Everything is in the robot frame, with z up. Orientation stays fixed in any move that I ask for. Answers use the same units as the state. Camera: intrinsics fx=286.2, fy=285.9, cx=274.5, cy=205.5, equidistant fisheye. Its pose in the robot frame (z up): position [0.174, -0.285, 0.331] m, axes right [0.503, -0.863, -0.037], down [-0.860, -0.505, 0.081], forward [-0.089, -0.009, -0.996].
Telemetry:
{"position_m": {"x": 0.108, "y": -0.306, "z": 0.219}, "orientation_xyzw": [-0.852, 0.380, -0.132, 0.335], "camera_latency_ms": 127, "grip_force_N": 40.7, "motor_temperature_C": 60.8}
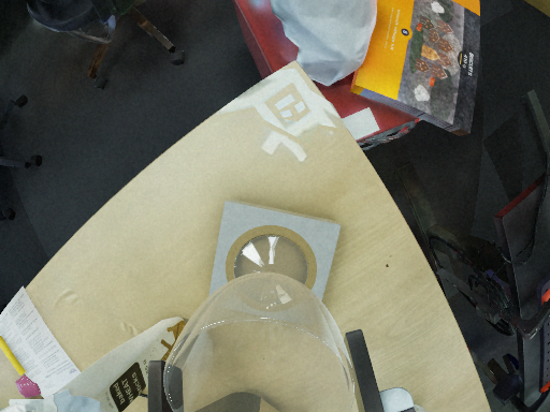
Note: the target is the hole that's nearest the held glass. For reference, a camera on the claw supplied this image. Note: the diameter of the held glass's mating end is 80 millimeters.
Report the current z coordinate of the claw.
0.219 m
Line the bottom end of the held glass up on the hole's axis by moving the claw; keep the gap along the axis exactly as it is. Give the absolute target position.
{"x": 0.108, "y": -0.306, "z": 0.219}
